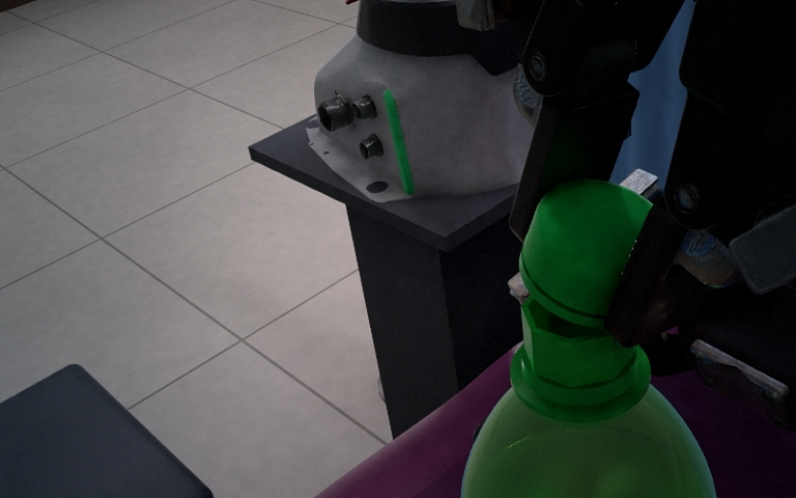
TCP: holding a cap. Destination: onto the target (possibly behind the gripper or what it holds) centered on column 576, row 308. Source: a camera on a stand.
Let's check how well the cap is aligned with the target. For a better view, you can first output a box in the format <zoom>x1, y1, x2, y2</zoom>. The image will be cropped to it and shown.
<zoom>470, 150, 690, 370</zoom>
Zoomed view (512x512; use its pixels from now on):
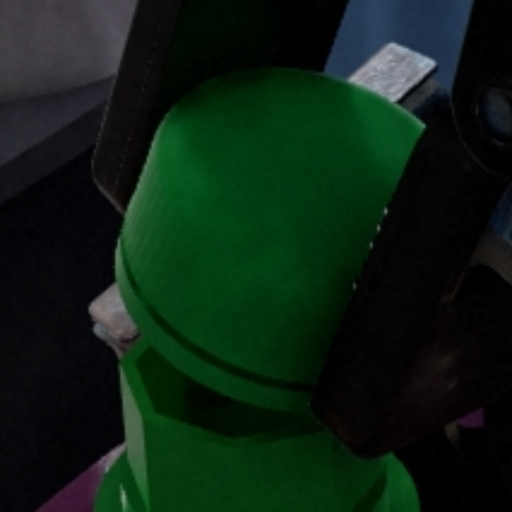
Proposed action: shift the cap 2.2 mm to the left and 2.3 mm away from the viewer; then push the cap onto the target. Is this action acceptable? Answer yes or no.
No. That move goes the wrong way. Tilt the cap's rear end 17 degrees to the left and 11 degrees away from the viewer, pivoting on its leading end. Move the cap 2.2 mm to the left and 2.3 mm toward the viewer. Then guide it straight on.
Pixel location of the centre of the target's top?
(247, 366)
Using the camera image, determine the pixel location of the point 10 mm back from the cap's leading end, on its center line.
(298, 216)
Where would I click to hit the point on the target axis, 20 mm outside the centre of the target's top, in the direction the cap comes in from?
(238, 190)
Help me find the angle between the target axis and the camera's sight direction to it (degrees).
53
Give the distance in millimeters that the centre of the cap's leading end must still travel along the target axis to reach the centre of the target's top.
7.2 mm
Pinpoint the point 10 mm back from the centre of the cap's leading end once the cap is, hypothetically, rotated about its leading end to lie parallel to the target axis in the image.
(264, 201)
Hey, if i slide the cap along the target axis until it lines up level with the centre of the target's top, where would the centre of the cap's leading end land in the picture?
(270, 351)
